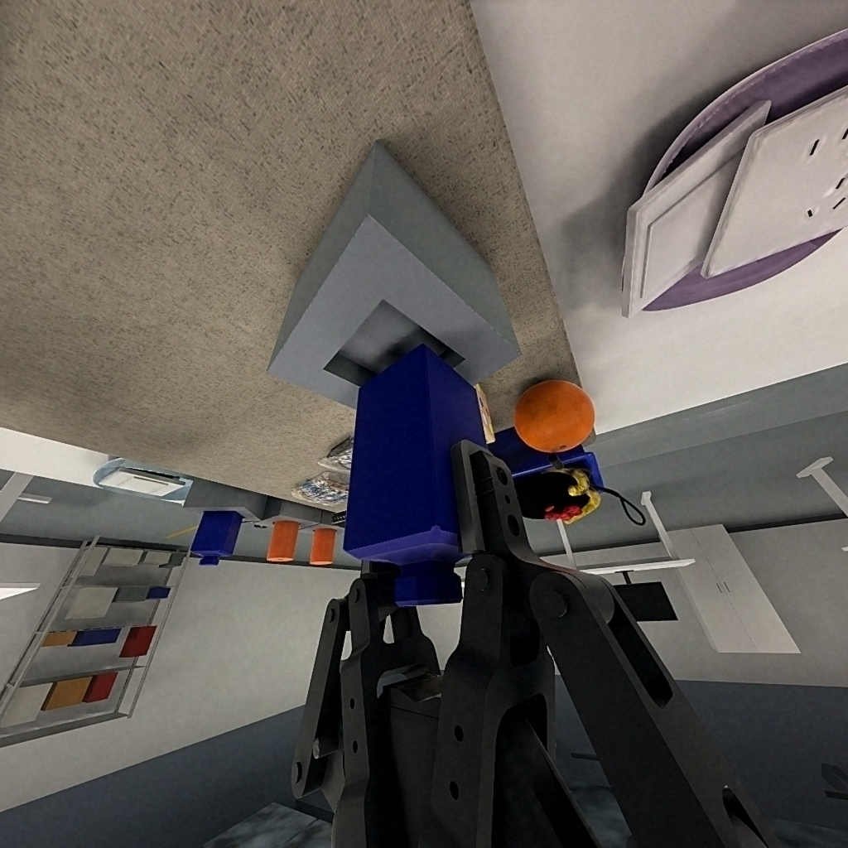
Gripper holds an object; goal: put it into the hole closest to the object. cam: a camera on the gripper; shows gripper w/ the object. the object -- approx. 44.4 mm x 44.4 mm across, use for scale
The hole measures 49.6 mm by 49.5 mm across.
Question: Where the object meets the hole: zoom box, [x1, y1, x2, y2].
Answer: [190, 260, 630, 700]
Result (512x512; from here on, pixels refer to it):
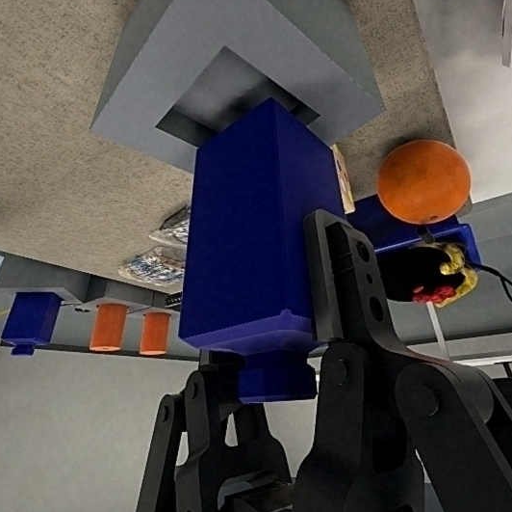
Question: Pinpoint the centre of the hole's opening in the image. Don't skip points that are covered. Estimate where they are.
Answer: [237, 121]
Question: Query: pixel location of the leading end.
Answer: [266, 149]
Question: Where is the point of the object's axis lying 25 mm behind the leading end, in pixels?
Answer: [268, 196]
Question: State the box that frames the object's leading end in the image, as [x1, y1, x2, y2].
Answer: [195, 94, 334, 188]
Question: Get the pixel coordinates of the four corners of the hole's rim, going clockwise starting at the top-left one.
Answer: [224, 44], [321, 115], [246, 170], [154, 126]
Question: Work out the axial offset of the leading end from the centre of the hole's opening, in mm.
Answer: 3.7
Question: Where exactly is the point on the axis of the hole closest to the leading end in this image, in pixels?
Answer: [237, 127]
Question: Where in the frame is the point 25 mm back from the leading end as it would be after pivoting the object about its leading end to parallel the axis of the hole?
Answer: [268, 196]
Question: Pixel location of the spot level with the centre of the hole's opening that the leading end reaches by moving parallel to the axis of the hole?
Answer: [265, 143]
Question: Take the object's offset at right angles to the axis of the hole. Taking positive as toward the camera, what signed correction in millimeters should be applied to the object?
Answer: +14.4 mm
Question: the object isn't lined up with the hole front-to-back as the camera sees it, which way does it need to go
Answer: forward, toward the camera
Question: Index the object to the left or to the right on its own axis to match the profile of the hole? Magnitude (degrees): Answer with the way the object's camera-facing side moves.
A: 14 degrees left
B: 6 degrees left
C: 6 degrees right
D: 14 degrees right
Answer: B
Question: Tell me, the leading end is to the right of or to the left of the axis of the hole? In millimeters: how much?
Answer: 11.8 mm right
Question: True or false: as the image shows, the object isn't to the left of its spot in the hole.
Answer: True
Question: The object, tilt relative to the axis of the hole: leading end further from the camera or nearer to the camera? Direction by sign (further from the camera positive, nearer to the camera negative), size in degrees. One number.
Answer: 0
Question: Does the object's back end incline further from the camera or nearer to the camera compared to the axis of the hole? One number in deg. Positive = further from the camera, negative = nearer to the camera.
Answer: 0
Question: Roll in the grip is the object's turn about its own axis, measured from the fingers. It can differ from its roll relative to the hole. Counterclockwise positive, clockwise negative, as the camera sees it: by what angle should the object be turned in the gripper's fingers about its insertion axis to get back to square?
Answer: 6°
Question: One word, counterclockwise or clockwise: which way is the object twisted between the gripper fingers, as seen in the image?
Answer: clockwise
